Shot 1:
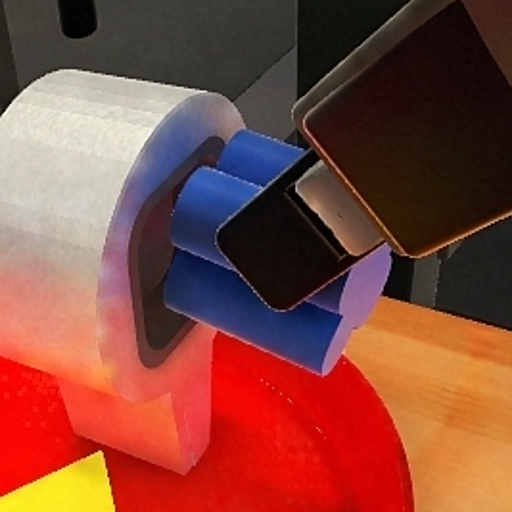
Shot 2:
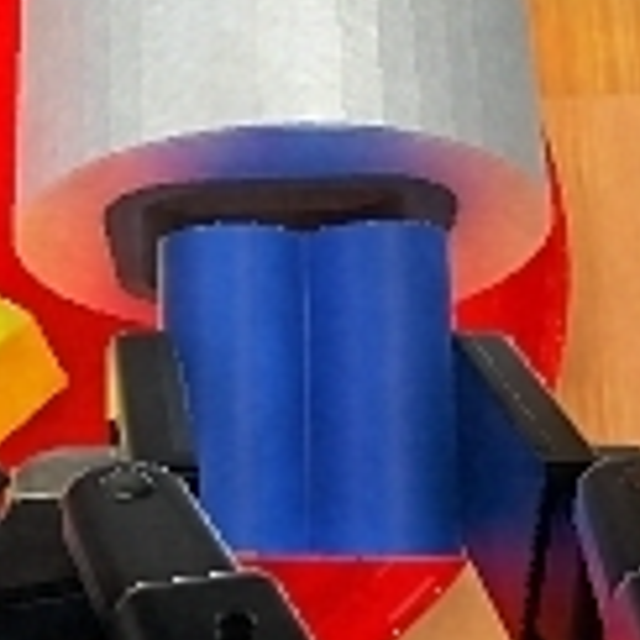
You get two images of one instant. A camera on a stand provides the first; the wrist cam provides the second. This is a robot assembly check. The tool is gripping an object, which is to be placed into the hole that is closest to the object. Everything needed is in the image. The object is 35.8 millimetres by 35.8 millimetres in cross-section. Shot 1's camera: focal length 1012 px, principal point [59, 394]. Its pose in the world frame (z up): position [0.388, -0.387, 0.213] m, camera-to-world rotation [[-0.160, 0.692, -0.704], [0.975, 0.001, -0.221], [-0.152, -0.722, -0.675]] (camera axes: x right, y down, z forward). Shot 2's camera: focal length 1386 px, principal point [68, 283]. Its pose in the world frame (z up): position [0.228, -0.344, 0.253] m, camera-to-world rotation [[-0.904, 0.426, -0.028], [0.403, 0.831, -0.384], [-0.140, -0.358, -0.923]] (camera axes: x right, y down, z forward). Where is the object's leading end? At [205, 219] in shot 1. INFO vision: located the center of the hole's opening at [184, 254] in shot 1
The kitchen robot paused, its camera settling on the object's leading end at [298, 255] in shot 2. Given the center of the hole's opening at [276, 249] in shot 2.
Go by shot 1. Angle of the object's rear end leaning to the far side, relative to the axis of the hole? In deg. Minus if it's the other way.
+5.3

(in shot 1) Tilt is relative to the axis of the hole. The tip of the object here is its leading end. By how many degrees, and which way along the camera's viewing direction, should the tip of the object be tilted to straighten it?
5.3° away from the camera

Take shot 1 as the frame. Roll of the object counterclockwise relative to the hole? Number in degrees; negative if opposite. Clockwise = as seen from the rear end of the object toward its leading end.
-1.2

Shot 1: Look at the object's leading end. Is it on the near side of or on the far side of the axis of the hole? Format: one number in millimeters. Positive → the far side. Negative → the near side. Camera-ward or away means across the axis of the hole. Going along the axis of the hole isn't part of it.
-4

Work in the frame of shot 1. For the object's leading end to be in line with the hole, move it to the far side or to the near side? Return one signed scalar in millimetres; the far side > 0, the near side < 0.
+4

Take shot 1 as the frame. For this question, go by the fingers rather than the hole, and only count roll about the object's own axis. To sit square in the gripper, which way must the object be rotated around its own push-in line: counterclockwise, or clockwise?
It must be rotated clockwise, by 5.7 degrees.

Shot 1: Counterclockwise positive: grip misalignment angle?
+5.7°
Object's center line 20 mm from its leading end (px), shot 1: [286, 251]
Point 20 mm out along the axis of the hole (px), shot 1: [262, 274]
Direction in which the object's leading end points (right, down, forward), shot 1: [-0.82, -0.42, 0.39]
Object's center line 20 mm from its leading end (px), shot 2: [302, 406]
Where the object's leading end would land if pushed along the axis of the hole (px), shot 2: [296, 222]
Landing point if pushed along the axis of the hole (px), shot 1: [187, 215]
